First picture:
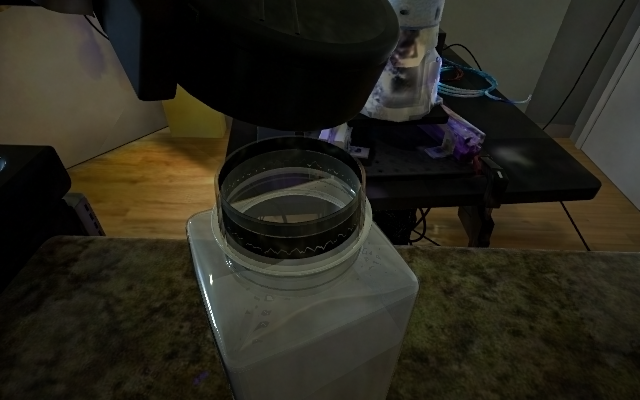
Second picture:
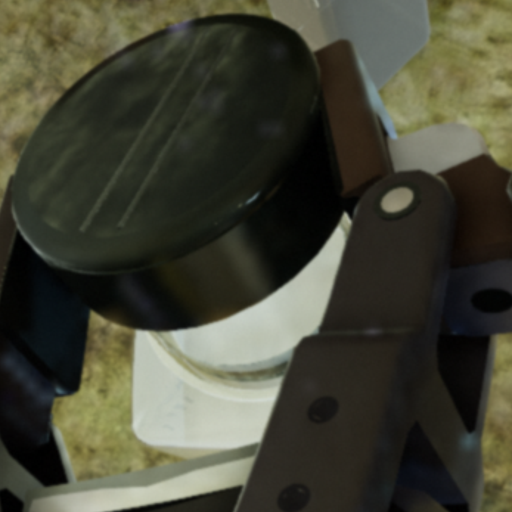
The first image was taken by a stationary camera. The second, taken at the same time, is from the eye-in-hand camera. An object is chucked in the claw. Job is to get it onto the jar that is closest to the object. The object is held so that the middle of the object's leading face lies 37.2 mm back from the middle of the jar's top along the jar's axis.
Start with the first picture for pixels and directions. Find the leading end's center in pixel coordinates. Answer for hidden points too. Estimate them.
(269, 56)
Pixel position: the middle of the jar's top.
(290, 173)
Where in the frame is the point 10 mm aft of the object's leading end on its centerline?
(278, 19)
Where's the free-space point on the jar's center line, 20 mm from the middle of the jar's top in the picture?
(288, 117)
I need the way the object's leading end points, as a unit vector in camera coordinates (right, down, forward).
[-0.32, 0.58, 0.75]
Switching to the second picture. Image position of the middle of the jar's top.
(237, 261)
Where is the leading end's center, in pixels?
(206, 198)
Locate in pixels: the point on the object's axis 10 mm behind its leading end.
(179, 160)
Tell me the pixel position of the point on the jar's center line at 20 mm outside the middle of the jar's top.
(211, 228)
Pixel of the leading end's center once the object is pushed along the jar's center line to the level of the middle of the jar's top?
(255, 266)
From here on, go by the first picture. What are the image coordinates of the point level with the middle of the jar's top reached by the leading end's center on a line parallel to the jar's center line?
(278, 174)
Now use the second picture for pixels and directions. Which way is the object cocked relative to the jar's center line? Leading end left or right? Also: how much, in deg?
11 deg right
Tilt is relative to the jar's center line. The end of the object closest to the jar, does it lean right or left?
It leans right.
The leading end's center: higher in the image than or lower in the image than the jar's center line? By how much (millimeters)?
2 mm lower
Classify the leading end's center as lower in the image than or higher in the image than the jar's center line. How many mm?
2 mm lower
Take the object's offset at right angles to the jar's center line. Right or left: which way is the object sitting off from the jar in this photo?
right
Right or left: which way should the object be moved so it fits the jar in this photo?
left
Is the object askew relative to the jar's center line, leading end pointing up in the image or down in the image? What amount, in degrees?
18 deg down
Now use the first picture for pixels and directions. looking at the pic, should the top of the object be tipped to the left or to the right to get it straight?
left
